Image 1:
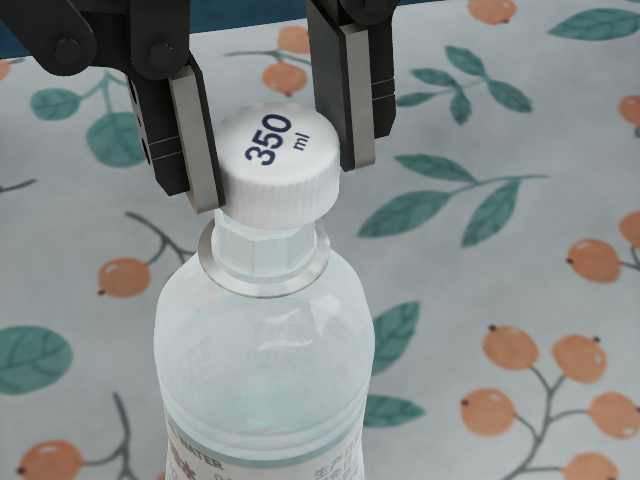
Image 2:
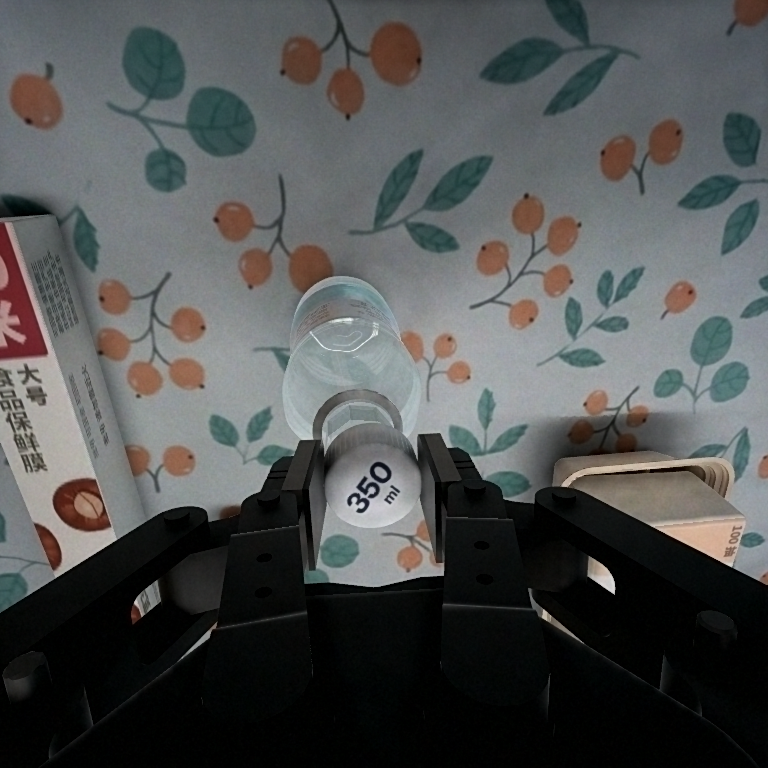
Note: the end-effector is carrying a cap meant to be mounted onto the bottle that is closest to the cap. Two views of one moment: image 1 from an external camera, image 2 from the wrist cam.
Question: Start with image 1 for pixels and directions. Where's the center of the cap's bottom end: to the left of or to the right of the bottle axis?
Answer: right
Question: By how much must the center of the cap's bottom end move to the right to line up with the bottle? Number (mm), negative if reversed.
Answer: -2.8
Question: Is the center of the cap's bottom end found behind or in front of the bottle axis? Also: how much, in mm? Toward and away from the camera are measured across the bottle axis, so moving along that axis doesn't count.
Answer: in front, 0.5 mm
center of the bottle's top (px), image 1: [263, 205]
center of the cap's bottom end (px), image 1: [275, 187]
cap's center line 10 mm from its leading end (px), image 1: [275, 154]
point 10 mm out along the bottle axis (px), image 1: [263, 174]
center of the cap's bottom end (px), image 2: [369, 464]
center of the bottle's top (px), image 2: [360, 451]
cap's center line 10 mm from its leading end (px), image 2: [372, 480]
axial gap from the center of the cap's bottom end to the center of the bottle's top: 6.3 mm
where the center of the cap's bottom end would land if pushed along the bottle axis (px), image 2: [368, 454]
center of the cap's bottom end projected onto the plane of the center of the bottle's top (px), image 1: [275, 206]
